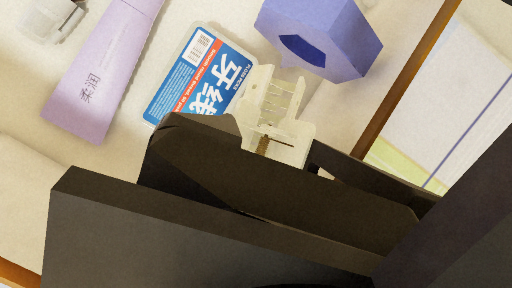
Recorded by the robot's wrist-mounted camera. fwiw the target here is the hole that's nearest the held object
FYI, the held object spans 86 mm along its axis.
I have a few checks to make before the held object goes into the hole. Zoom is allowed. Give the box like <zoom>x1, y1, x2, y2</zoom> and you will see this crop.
<zoom>150, 0, 380, 230</zoom>
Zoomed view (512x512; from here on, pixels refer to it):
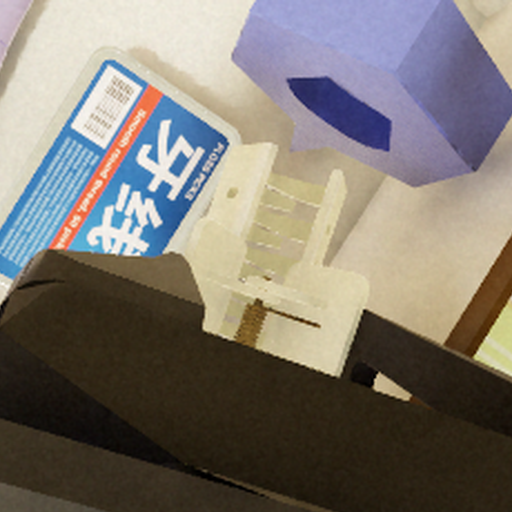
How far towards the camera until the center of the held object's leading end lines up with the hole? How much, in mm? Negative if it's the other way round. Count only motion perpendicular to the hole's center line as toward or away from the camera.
-6.8
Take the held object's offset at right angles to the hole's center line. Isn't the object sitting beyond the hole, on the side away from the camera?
No
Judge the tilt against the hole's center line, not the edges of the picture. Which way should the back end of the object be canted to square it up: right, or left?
It should be canted left.
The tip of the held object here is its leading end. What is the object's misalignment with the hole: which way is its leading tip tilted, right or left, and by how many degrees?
Left, 13 degrees
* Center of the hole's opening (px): [342, 112]
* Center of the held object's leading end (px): [294, 165]
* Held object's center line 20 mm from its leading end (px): [268, 237]
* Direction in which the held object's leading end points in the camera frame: [0.33, -0.94, 0.00]
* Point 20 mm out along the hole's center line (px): [303, 175]
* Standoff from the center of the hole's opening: 20.6 mm
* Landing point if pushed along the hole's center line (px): [336, 97]
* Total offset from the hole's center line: 7.6 mm
